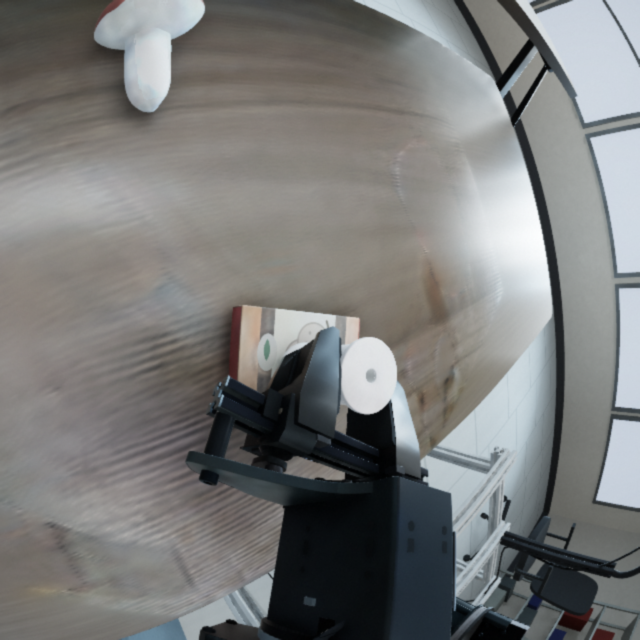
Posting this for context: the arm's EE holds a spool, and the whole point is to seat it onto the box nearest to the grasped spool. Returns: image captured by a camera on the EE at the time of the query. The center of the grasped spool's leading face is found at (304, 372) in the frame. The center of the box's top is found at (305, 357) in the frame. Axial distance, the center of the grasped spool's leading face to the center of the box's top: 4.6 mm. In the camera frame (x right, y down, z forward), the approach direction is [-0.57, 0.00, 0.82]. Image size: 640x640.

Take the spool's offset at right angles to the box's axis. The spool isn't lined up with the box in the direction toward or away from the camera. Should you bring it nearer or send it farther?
Farther

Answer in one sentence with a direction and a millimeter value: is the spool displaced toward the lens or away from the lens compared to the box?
It is displaced 1.8 mm toward the lens.

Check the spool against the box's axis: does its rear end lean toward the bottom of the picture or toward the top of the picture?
up

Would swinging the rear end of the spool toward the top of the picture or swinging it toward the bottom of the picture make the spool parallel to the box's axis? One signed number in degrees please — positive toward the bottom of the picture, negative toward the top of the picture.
5.4

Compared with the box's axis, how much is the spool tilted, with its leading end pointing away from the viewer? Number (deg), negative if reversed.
1.8

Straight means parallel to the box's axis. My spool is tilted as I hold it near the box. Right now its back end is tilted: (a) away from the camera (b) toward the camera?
b

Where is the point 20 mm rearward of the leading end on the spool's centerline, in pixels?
(327, 373)

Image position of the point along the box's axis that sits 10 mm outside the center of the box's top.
(316, 359)

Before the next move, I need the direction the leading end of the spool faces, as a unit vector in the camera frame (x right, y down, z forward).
[-0.56, 0.10, 0.82]

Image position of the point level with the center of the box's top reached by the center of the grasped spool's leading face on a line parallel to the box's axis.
(300, 371)
